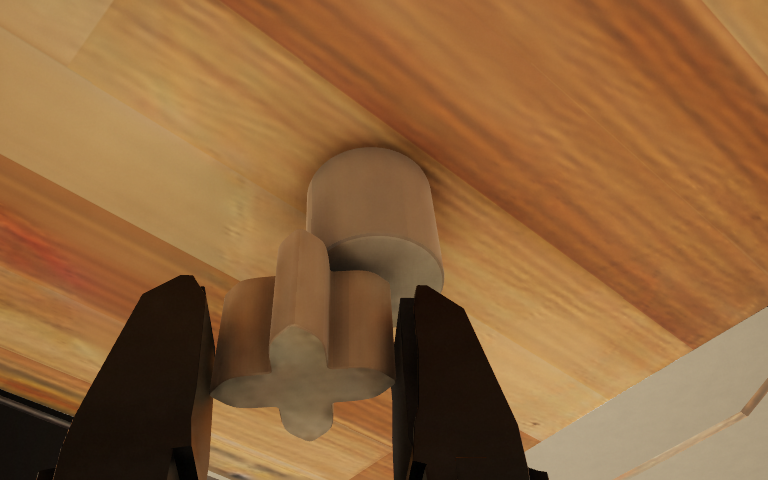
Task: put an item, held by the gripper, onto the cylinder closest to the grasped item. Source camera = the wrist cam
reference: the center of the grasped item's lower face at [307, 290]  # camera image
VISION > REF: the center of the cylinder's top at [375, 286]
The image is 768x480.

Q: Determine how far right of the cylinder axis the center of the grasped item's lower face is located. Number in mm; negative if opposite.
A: -13.8
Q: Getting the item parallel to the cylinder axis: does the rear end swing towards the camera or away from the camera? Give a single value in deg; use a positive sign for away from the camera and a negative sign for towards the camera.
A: +1
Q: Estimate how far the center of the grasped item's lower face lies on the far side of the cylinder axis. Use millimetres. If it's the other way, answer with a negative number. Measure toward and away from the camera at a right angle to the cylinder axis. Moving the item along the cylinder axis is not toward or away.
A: -1.6
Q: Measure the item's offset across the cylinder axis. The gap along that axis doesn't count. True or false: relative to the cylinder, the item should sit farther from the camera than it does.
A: True
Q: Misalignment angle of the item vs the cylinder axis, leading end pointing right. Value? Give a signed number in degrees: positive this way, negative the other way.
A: +1
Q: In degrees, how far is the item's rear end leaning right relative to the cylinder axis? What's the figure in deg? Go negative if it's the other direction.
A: -1
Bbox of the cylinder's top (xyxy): [305, 234, 445, 332]
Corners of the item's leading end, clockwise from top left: [221, 296], [299, 224], [393, 283], [314, 346]
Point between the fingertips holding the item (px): [305, 321]
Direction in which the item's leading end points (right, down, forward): [-0.04, -0.67, 0.75]
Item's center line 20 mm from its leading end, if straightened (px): [305, 369]
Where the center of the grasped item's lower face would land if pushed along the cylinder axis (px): [307, 282]
